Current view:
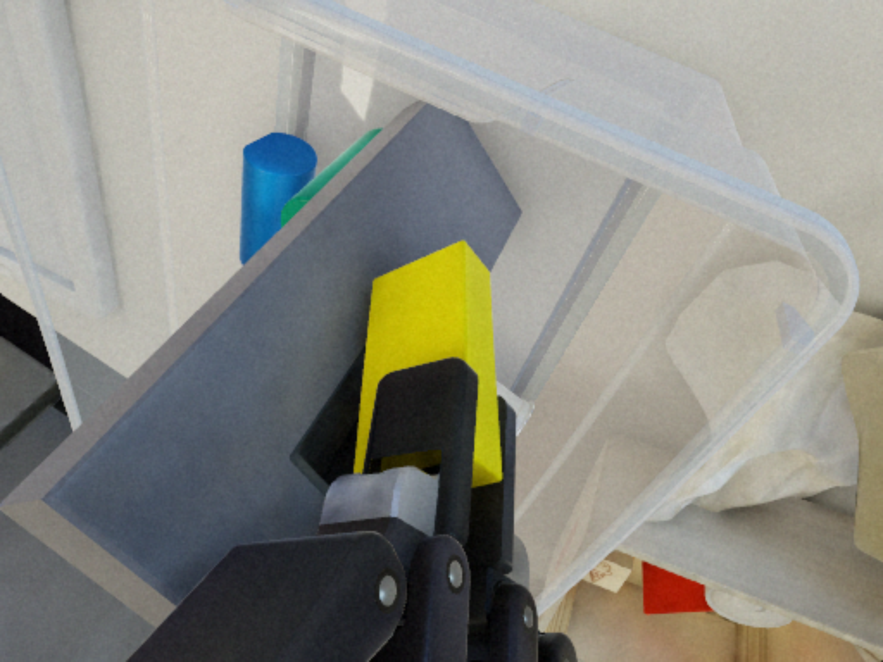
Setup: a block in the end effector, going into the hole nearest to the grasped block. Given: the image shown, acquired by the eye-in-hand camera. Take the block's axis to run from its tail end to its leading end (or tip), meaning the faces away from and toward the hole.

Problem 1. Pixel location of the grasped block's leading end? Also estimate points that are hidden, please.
[380, 384]
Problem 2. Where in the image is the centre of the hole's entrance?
[381, 383]
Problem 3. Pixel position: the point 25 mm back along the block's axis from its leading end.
[467, 353]
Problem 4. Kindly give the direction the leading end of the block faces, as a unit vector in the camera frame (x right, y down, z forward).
[-0.85, 0.32, 0.42]
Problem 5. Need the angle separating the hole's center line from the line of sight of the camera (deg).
46°
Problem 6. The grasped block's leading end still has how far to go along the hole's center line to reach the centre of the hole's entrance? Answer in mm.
6.1 mm
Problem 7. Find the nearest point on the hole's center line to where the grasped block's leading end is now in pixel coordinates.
[398, 378]
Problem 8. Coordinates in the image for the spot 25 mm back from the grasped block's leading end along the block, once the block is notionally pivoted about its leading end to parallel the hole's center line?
[458, 364]
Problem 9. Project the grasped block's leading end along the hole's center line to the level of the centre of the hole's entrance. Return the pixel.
[363, 388]
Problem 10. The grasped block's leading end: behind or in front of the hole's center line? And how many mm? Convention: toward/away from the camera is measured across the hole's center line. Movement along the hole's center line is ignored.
in front, 7.0 mm
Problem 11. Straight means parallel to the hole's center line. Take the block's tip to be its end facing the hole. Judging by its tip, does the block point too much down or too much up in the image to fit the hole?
down
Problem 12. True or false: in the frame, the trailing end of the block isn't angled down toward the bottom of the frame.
True
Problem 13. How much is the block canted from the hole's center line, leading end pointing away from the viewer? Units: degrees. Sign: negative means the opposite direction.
-12
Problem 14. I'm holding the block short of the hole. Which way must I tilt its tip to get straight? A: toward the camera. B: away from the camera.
B
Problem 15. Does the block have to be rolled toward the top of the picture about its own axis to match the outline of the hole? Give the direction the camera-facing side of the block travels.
yes
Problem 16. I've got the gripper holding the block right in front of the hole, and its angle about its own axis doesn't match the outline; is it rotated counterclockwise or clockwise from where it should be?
It's rotated 19° counterclockwise from where it should be.
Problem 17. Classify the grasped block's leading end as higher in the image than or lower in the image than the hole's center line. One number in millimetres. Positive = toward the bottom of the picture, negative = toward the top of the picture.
0.2
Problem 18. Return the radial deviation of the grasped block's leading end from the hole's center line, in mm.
7.0 mm
